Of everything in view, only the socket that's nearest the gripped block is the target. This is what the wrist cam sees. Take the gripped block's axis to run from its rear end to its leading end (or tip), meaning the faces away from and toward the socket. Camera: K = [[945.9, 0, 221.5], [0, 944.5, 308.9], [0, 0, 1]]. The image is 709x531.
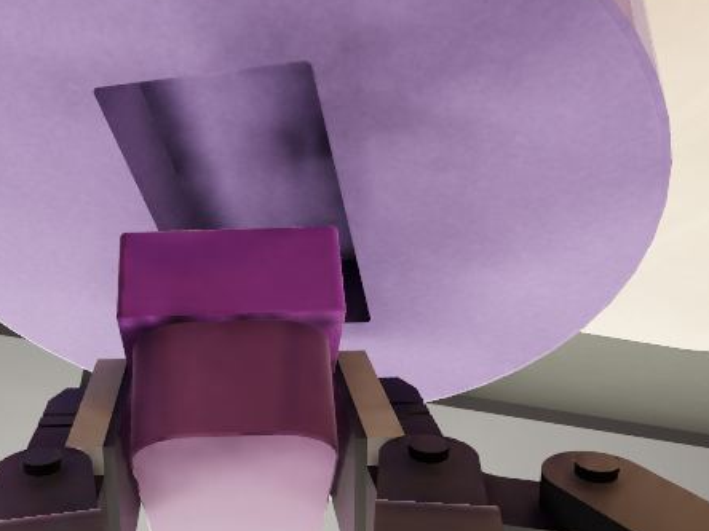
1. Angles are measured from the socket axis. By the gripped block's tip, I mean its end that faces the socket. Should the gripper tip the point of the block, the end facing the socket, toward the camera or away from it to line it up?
Away from it
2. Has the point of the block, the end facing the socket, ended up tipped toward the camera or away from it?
Toward the camera
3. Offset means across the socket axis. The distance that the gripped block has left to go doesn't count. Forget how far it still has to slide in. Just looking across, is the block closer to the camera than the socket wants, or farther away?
farther away
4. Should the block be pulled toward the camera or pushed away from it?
pulled
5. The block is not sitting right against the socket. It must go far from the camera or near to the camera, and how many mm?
Near to the camera, by 3.8 mm.
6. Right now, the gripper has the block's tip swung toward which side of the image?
Left
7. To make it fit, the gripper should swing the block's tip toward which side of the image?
Right
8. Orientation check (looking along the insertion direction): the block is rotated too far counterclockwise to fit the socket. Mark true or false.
False
